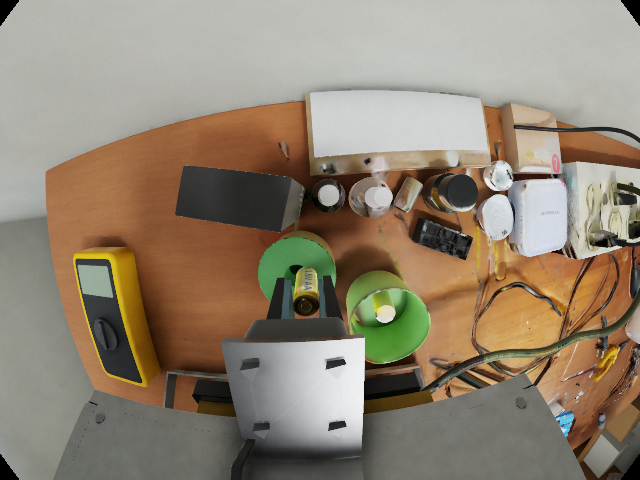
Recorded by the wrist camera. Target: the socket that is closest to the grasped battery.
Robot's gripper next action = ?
Tilt the grasped battery's tail end 5.2 deg left and 4.0 deg closer to the camera, pivoting on its leading end. Shift the grasped battery 6.7 mm left and 3.7 mm farther from the camera. Then push it straight in.
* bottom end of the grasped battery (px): [306, 276]
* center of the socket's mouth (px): [296, 276]
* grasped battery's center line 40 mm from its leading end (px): [306, 302]
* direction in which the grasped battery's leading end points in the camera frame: [-0.04, -0.24, 0.97]
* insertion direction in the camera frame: [0.02, -0.14, 0.99]
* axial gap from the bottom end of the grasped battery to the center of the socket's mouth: 3.8 mm
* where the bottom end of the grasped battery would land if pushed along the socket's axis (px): [307, 274]
